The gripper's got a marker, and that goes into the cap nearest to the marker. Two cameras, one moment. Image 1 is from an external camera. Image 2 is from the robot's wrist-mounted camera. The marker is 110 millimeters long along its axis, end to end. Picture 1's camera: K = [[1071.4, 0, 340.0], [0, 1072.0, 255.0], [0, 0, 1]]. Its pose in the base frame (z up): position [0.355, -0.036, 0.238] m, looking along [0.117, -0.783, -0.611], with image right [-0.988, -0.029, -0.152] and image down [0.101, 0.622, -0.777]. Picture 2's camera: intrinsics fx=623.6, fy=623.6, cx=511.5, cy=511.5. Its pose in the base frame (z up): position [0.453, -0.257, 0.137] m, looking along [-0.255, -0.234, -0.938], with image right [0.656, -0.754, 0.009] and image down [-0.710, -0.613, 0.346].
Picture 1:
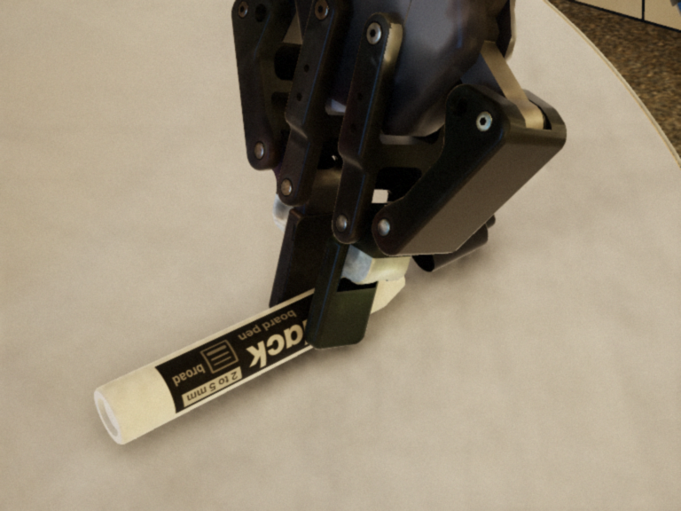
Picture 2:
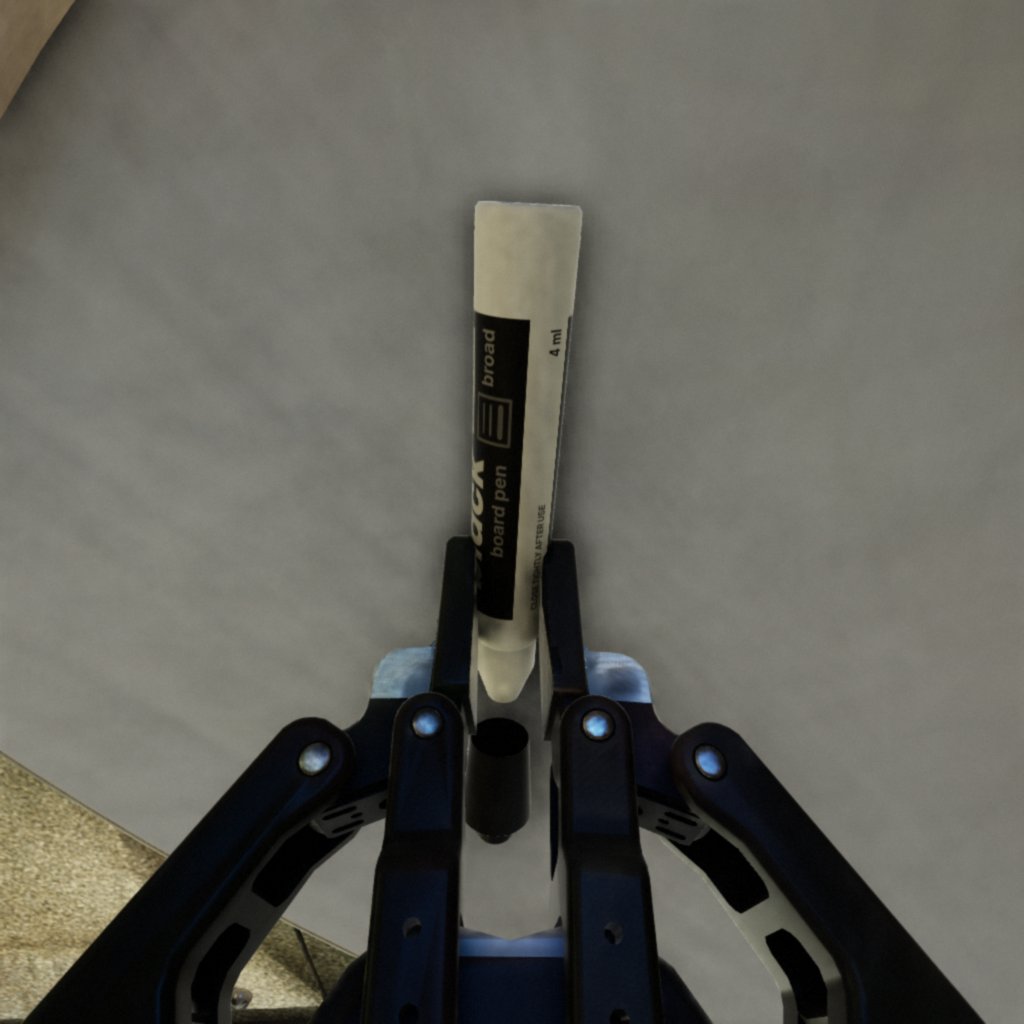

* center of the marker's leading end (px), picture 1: (397,276)
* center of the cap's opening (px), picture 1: (421,252)
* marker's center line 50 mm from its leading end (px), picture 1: (276,335)
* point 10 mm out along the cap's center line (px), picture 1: (399,266)
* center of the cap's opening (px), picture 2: (499,737)
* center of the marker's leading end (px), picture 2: (503,691)
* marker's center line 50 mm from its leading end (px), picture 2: (512,514)
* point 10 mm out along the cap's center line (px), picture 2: (501,704)
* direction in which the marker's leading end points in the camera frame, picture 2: [-0.05, 0.89, 0.46]
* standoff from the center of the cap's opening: 11 mm
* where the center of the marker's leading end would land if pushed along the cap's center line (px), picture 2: (501,726)
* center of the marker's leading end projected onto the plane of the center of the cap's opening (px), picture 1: (422,261)
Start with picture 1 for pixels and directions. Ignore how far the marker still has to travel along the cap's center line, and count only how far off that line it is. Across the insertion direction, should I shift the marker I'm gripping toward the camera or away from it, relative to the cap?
I should shift it toward the camera.
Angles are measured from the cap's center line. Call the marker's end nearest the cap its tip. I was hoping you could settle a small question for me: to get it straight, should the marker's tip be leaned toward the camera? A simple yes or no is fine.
Yes
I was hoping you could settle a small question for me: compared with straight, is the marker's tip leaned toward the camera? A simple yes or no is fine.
No
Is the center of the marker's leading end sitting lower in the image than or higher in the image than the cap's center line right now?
lower
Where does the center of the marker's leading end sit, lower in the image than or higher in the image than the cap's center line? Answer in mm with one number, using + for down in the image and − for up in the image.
3
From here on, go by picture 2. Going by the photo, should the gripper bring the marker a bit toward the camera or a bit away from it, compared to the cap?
A bit toward the camera, 4 mm.
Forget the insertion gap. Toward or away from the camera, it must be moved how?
Toward the camera
